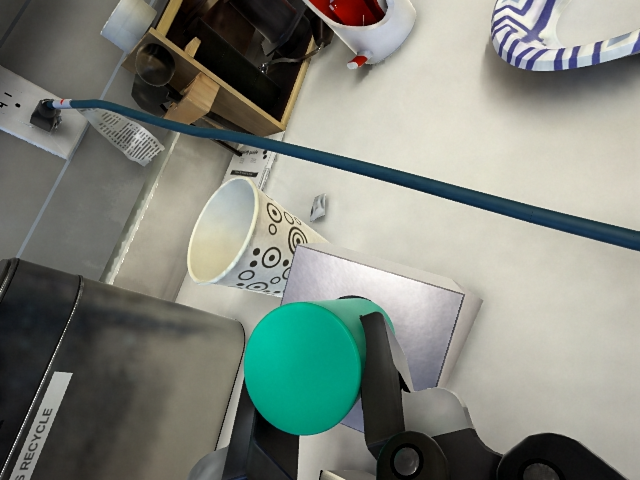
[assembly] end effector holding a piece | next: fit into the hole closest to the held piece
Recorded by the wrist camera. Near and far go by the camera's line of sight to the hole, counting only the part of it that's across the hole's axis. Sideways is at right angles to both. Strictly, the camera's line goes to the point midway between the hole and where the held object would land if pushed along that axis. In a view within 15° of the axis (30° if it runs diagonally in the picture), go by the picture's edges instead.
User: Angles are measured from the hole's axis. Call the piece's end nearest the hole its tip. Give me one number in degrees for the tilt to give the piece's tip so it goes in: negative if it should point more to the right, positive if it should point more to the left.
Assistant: +9°
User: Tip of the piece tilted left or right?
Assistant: Right
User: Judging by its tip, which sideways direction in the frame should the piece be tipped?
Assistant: Left
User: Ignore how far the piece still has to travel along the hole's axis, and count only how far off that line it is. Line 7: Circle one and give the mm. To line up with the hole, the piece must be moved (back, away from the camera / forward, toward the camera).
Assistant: Back, away from the camera, 5.0 mm
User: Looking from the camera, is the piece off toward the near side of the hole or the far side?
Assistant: Near side
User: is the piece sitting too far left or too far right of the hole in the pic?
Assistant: too far right
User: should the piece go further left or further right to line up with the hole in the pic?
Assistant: further left
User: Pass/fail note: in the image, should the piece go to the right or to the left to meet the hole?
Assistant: To the left
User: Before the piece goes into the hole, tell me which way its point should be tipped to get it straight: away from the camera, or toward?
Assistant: Toward
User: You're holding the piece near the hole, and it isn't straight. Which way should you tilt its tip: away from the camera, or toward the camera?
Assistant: toward
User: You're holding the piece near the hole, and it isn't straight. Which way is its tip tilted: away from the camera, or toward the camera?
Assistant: away
